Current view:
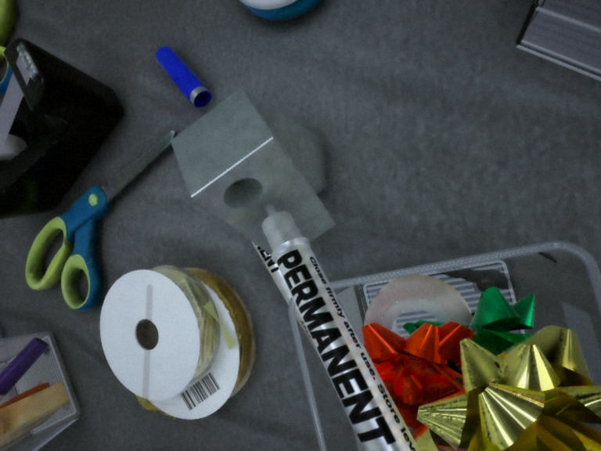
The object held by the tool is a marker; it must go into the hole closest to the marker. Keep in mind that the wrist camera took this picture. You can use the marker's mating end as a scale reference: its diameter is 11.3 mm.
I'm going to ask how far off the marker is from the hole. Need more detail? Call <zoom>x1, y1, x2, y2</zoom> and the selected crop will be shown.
<zoom>190, 130, 340, 280</zoom>
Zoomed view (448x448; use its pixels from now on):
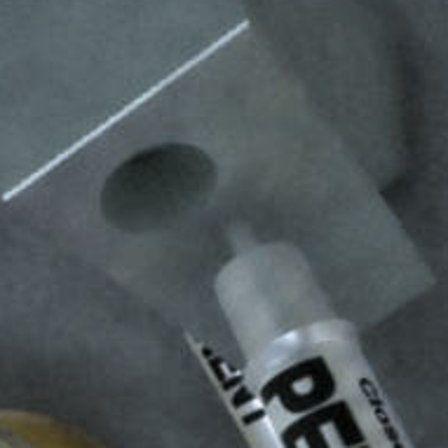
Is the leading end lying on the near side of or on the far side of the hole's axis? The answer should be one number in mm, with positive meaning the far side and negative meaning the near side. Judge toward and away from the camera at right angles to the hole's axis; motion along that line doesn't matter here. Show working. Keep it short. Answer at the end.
Leading end at [233, 222], hole at [159, 190]
Gap along the axis ≈ 1.9 mm
Pushed straight in, it lands at [227, 212]
Its miss has a component of 49.8 px to the far side
Scale that way ≈ 5.5 px/mm
Offset = 49.8 / 5.5 = 9.1 mm
Final answer: 9.1
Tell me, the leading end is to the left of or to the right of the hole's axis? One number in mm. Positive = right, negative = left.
6.0
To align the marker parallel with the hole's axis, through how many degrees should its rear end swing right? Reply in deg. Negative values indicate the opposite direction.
1
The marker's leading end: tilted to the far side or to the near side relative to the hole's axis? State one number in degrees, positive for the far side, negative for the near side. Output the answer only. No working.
-4
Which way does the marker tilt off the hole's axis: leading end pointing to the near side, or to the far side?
near side
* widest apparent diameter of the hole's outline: 123 px
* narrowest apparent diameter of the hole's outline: 83 px
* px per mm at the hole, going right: 8.6
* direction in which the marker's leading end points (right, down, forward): [-0.41, -0.76, 0.49]
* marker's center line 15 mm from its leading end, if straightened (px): [281, 311]
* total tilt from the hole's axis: 4°
